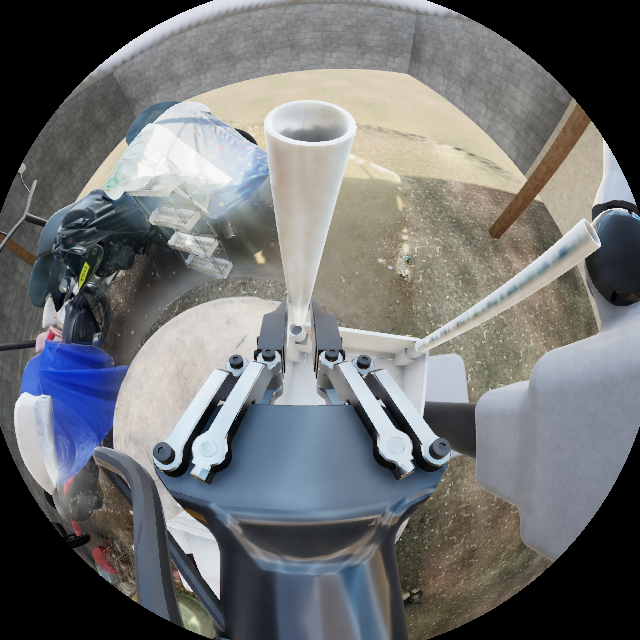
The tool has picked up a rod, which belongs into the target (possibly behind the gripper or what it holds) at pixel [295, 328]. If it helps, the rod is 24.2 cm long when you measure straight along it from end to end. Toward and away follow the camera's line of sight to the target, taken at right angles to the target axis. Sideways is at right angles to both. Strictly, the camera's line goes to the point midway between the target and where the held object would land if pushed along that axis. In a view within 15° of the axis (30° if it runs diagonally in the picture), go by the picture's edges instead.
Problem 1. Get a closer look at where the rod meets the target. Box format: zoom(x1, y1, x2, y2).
zoom(250, 260, 350, 360)
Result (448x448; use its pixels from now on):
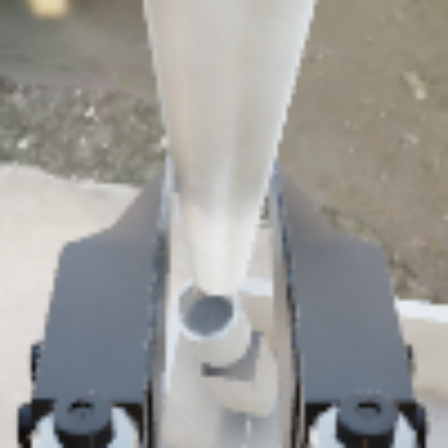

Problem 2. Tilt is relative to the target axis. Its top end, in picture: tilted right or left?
right

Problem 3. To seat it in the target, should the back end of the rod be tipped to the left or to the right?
left

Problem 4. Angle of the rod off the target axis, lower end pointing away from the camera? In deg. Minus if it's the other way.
+12
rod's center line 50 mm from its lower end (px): (219, 237)

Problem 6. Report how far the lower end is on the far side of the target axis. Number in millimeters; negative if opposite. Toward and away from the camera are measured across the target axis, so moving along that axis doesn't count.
+5.5
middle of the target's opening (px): (205, 307)
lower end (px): (218, 268)
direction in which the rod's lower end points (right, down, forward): [-0.09, 0.12, 0.99]
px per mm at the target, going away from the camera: 3.6
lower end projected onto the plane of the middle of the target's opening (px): (222, 278)
